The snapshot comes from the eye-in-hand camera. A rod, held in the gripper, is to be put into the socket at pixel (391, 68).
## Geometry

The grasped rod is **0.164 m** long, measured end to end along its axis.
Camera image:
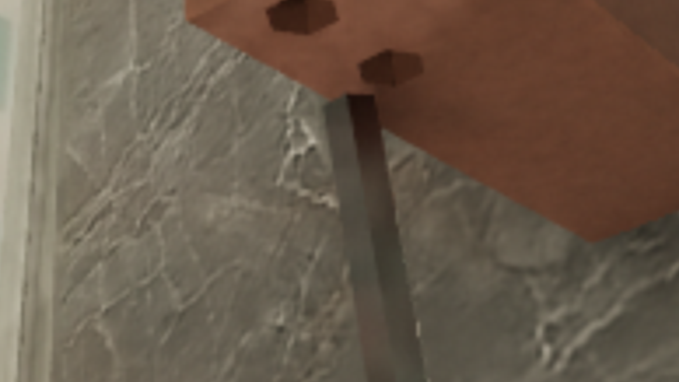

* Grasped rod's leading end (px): (350, 107)
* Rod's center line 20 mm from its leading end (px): (389, 328)
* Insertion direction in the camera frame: [-0.12, -0.79, 0.61]
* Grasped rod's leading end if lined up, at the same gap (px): (393, 90)
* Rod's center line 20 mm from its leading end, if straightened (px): (372, 332)
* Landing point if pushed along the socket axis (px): (348, 85)
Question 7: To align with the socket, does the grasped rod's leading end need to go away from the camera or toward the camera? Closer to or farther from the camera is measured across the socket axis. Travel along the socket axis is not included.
Toward
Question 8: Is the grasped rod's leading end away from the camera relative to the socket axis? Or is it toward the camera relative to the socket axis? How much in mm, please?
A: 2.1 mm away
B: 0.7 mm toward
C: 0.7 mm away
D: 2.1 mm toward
A
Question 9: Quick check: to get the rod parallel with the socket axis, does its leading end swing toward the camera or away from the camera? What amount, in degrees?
Toward, 1 degree
